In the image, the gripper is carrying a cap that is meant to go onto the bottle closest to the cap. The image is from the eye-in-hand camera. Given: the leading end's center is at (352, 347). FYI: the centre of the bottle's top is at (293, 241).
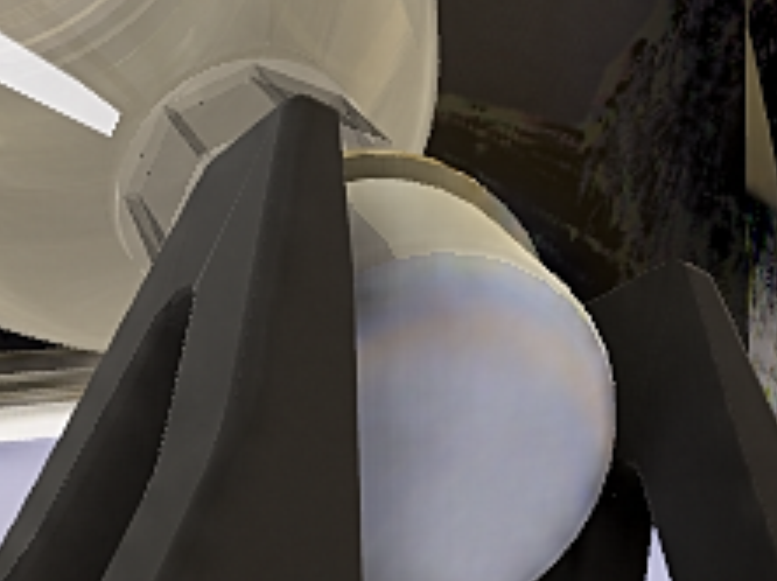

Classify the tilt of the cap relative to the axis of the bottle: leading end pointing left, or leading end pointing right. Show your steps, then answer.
Leading end at (352, 347)
10 mm back along its center line: (391, 400)
If it were straight, that would be at (397, 405)
The difference has a component of 5.8 px left
At about 12.83 px/mm, that's 5.8 / 12.83 = 0.5 mm
Its back end leans asin(0.5 / 10) = 3° that way, so its leading end points right
Answer: Right
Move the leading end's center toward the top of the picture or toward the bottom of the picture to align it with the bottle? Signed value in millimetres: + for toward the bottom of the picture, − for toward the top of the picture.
2.1
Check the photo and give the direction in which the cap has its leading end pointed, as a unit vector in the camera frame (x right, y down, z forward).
[-0.22, -0.21, 0.95]
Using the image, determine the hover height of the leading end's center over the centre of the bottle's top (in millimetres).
26.5
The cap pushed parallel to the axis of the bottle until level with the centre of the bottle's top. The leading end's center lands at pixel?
(256, 224)
